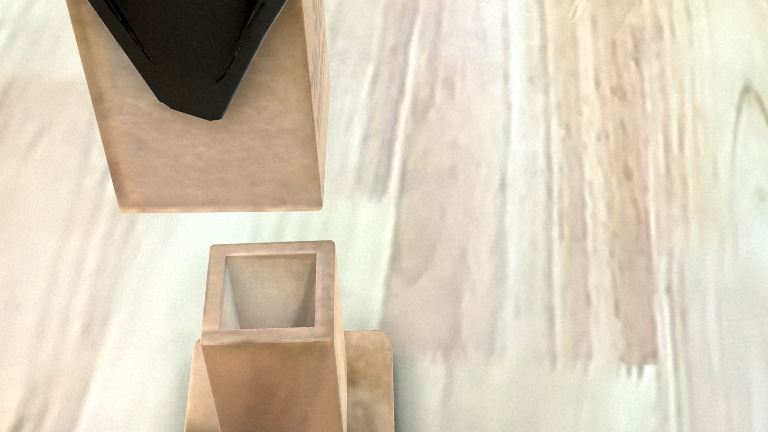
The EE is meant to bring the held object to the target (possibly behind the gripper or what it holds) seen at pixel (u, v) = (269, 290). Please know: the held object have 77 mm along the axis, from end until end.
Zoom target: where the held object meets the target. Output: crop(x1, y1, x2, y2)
crop(110, 42, 500, 432)
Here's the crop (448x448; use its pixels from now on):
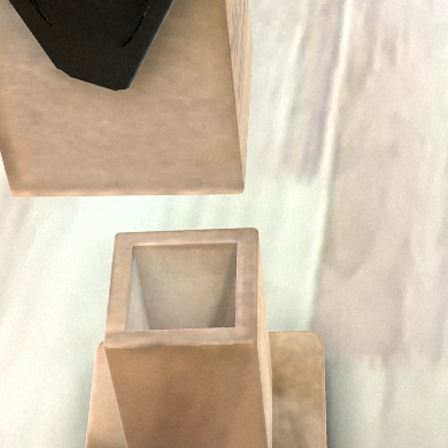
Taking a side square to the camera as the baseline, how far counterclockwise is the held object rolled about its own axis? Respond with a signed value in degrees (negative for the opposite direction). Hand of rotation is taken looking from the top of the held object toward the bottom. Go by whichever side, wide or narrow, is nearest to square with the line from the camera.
-12
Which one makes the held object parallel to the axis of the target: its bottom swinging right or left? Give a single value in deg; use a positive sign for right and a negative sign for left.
0
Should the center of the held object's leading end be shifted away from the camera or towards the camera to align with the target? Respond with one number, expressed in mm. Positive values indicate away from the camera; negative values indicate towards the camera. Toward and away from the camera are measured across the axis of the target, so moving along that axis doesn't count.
-15.6
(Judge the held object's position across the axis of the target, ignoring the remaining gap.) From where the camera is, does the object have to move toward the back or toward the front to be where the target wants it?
front
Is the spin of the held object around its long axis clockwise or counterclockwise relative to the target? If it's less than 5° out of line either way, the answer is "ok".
ok
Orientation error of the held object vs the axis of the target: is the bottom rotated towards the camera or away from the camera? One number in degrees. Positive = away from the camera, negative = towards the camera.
0
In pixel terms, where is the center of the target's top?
(183, 285)
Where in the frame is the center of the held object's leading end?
(137, 118)
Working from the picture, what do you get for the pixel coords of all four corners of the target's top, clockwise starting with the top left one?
(113, 229), (259, 224), (257, 344), (100, 349)
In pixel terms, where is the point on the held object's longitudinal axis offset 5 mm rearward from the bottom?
(134, 99)
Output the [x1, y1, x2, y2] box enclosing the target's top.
[100, 224, 259, 349]
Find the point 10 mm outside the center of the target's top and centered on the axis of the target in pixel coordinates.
(178, 253)
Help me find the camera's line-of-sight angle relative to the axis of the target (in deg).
40°
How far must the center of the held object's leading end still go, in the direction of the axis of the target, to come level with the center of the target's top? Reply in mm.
33.6 mm
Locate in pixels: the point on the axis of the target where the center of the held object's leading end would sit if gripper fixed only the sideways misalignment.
(164, 171)
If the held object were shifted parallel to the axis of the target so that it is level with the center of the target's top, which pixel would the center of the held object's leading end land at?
(157, 232)
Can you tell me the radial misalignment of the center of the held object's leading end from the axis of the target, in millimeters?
15.9 mm
